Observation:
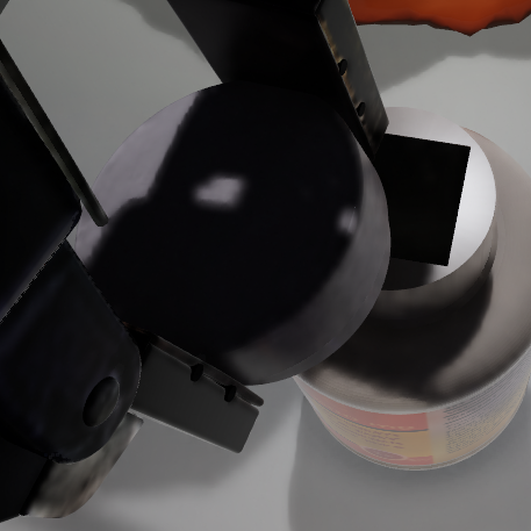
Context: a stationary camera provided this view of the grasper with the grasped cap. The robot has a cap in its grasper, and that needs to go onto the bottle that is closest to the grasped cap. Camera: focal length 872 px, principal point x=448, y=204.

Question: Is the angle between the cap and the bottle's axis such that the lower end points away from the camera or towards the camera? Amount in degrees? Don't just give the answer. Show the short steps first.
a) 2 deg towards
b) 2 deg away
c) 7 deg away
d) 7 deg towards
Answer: Lower end at x=268, y=260
10 mm back along its center line: x=236, y=229
If it were straight, that would be at x=253, y=231
The difference has a component of 8.1 px away from the camera
At about 6.79 px/mm, that's 8.1 / 6.79 = 1.2 mm
Its top leans asin(1.2 / 10) = 7° that way, so its lower end points towards the camera
Final answer: d
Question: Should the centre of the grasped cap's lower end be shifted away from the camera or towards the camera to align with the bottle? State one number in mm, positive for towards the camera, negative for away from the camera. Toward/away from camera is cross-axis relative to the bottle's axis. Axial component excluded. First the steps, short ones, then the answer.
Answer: Lower end at x=268, y=260, bottle at x=393, y=193
Gap along the axis ≈ 7.3 mm
Pushed straight on, it lands at x=277, y=278
Its miss has a component of 46.7 px towards the camera
Scale that way ≈ 5.95 px/mm
Offset = 46.7 / 5.95 = 7.8 mm
Final answer: -7.8
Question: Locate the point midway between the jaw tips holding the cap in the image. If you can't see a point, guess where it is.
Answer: x=260, y=257
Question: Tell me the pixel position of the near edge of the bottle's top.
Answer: x=425, y=285
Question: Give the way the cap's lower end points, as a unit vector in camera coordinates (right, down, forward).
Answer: [0.24, 0.46, 0.85]
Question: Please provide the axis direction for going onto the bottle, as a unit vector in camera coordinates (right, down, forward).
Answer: [0.01, 0.43, 0.90]
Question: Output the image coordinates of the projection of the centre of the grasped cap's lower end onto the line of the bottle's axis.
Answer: x=390, y=171
